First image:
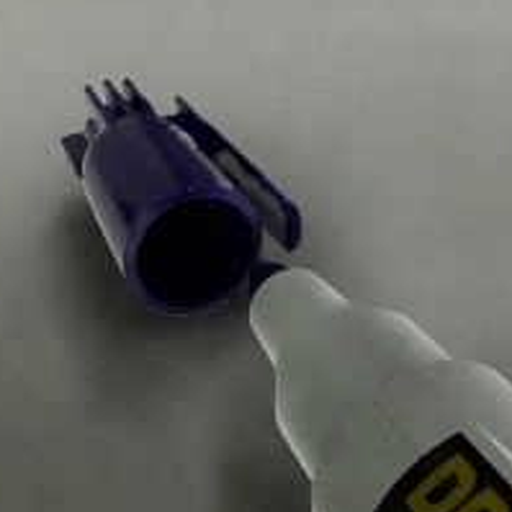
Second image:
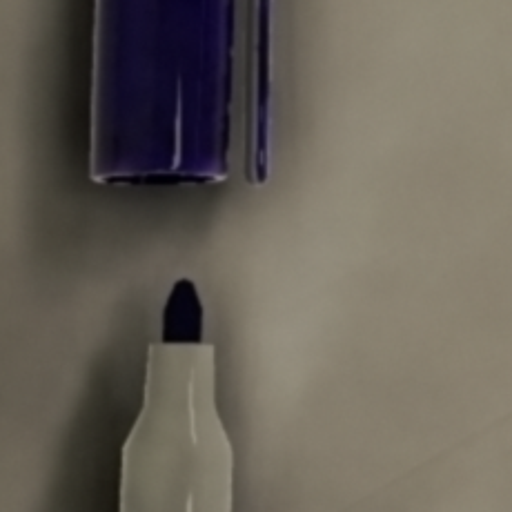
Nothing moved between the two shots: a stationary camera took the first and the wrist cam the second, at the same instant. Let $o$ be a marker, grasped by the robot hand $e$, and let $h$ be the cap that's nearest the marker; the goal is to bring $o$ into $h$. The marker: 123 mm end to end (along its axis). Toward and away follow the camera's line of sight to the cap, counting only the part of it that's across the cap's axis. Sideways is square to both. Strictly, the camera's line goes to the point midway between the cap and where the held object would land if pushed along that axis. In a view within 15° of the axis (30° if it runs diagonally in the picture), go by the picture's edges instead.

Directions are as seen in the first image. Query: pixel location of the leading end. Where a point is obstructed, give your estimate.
(257, 268)
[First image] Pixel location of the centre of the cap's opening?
(196, 253)
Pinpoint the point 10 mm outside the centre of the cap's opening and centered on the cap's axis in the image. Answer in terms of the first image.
(229, 302)
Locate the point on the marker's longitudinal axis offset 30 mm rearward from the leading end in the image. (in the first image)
(432, 478)
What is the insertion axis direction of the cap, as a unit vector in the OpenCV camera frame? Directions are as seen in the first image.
[-0.41, -0.43, 0.80]
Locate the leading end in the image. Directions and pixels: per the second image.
(184, 278)
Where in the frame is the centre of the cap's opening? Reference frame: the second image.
(158, 178)
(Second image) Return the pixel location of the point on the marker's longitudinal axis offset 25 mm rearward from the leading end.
(175, 498)
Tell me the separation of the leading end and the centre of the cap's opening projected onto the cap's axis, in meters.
0.0112 m
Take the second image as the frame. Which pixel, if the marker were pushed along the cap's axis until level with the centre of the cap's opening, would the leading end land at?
(188, 175)
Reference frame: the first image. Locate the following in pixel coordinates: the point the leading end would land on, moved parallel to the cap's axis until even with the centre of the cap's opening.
(216, 216)
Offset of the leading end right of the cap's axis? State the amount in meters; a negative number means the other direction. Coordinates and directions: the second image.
0.0033
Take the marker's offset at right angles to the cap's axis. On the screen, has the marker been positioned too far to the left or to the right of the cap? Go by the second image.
It has been positioned too far to the right.
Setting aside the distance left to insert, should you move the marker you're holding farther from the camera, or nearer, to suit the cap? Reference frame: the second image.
Farther
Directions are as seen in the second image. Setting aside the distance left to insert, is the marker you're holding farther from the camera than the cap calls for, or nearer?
Nearer
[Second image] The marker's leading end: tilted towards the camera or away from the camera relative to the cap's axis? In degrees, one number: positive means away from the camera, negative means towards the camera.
4
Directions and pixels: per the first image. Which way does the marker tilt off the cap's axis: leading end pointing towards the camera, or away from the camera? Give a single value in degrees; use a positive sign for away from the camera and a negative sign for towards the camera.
4
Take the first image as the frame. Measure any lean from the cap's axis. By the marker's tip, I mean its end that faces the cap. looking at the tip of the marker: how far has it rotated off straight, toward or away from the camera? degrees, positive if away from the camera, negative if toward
+4°
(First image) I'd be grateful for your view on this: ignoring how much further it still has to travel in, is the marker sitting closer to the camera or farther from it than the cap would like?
closer
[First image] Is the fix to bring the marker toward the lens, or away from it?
Away from the lens, 2.3 mm.
